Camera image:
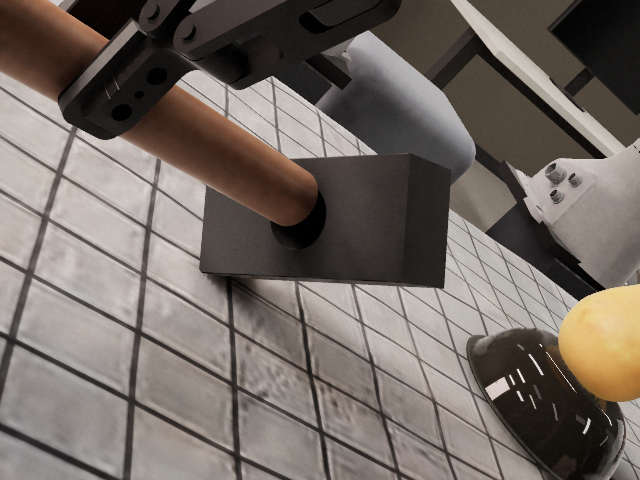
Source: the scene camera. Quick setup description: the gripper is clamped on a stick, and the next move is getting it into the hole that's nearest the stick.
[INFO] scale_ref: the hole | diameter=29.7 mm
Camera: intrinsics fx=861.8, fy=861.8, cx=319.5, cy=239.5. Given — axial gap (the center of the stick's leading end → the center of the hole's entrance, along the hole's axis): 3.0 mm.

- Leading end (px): (293, 198)
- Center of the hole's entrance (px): (297, 215)
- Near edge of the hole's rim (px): (325, 222)
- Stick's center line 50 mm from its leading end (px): (220, 153)
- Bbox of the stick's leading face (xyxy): [269, 170, 318, 226]
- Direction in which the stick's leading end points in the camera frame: [0.54, 0.31, 0.78]
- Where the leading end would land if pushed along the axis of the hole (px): (297, 199)
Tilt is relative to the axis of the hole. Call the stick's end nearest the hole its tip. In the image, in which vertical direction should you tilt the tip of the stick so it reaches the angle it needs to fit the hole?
Up
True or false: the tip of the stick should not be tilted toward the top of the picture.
False
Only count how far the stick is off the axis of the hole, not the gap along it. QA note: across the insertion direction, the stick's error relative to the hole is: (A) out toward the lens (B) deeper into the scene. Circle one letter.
B
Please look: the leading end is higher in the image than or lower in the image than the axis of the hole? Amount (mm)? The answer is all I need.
Higher, 6.8 mm
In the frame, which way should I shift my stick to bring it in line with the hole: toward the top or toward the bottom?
bottom
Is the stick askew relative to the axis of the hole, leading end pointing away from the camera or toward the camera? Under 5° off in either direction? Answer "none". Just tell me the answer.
none
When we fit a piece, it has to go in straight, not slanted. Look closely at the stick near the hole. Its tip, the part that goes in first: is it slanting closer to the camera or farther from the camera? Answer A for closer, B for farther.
A
